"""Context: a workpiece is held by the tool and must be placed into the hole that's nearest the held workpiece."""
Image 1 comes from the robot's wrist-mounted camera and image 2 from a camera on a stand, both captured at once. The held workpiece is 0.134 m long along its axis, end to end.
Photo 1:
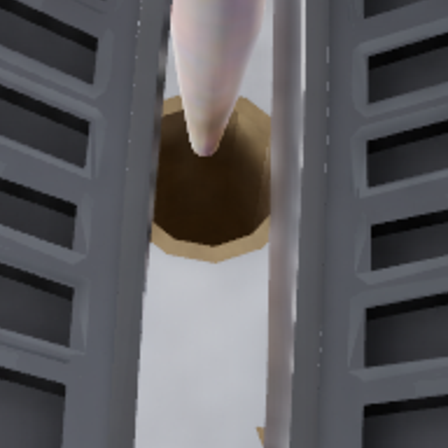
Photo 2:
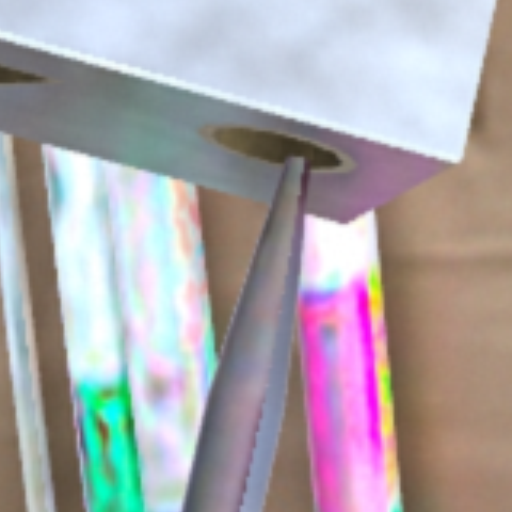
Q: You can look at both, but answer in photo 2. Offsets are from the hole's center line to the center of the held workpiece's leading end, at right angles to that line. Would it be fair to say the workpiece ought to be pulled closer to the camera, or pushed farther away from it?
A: pulled
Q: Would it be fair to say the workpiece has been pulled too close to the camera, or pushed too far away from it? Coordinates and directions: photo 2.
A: pushed
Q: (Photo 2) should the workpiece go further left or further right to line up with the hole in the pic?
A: further left
